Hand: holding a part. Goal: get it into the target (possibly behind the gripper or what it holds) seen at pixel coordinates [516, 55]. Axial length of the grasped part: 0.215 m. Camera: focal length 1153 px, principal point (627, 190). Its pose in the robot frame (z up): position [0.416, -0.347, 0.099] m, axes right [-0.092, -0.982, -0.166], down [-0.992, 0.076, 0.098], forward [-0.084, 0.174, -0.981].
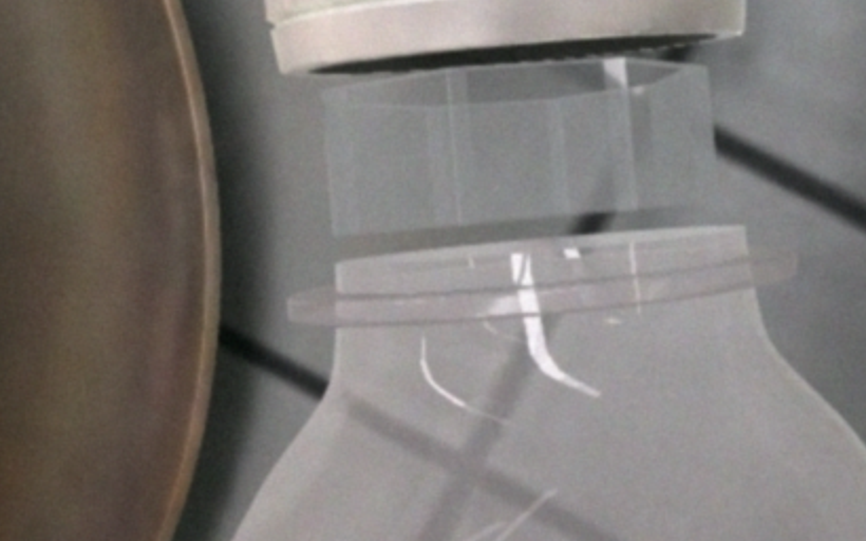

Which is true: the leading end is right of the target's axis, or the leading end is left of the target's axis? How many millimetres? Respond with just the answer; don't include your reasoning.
0 mm

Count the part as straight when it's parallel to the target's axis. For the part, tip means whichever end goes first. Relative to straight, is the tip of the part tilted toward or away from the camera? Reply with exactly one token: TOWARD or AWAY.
AWAY

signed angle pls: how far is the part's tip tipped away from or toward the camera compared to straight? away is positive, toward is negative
+5°

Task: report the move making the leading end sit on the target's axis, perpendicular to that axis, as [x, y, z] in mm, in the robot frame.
[0.0, -0.1, -1.6]

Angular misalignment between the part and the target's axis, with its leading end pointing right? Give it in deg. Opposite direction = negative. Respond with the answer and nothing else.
1

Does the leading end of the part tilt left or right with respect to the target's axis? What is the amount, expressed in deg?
Right, 1 deg

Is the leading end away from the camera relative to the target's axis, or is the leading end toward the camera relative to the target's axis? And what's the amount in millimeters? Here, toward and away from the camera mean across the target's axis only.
Can't tell exactly from this view: probably between 10 mm toward and 3 mm away. I'd look again from closer, or from another side.

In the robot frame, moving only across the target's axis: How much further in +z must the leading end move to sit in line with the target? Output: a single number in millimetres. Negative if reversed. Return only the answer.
-2

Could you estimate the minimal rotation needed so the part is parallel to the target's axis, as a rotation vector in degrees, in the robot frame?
[0, -5, -1]

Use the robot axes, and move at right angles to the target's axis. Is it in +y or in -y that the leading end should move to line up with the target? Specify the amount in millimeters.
0 mm
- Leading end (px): (511, 86)
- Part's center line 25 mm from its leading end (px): (546, 486)
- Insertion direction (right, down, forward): [-0.09, -0.99, -0.08]
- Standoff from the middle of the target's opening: 2 mm
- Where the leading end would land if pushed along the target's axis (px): (508, 54)
